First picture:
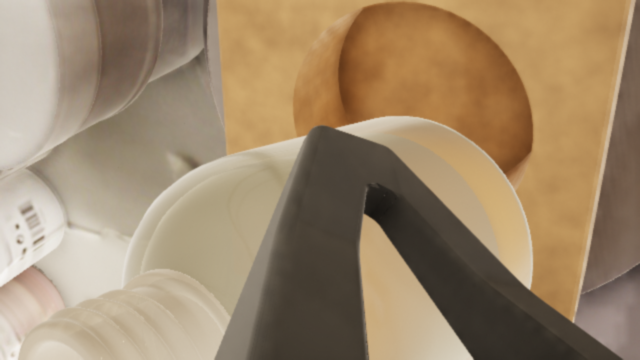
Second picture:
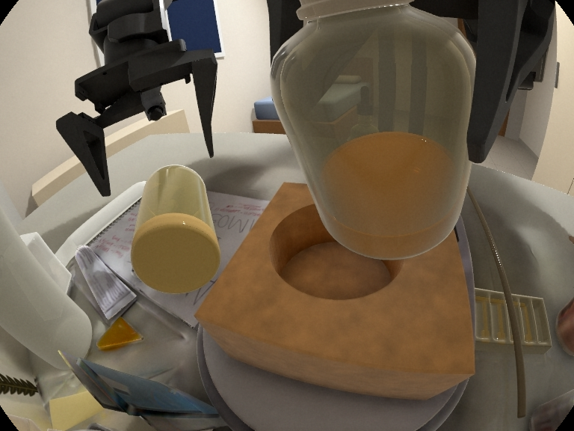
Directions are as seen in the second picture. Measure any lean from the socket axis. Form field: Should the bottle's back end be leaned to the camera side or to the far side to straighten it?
The back end should be leaned 14° to the far side.
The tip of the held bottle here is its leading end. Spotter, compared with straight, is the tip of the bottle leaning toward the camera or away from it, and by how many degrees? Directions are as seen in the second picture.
Away from the camera, 14°
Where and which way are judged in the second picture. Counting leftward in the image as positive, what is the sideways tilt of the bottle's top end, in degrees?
10°
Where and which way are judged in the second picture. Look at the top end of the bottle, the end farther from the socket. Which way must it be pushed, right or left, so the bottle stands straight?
Right
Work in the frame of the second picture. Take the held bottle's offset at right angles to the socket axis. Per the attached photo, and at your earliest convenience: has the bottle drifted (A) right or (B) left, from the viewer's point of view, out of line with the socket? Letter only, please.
A
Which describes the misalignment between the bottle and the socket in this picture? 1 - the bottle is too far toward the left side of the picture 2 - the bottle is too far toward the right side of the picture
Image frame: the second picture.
2
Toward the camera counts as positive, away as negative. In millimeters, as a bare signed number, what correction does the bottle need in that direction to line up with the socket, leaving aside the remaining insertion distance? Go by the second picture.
8
